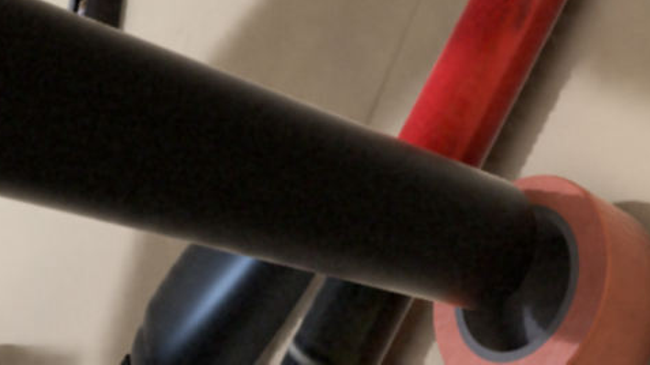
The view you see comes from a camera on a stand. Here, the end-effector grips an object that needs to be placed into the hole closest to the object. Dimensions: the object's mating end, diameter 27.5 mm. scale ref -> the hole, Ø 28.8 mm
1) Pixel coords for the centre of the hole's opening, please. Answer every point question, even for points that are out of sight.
(513, 281)

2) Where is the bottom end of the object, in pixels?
(484, 243)

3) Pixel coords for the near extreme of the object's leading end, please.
(533, 265)

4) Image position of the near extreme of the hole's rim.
(561, 305)

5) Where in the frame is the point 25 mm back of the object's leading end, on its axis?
(398, 216)

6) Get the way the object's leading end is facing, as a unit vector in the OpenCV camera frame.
[0.73, 0.29, 0.62]

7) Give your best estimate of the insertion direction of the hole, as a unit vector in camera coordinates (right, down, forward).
[0.75, 0.41, 0.52]

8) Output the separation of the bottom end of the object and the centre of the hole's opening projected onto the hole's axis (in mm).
4.7

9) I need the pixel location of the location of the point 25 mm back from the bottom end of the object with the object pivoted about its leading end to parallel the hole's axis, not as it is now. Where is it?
(395, 199)

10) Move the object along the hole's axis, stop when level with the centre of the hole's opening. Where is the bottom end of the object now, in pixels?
(500, 251)

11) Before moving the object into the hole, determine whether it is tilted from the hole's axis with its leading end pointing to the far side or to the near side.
far side

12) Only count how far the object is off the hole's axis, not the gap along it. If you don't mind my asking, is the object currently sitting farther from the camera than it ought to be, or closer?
farther

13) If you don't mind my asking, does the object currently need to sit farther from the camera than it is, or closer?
closer

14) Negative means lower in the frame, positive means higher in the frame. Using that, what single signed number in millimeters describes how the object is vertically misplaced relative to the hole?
+4.4 mm

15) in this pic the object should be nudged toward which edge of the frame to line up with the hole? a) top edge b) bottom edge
b

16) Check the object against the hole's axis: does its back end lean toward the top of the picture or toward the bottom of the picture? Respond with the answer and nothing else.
down

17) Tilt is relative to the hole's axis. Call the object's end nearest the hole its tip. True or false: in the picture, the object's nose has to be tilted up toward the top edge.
False
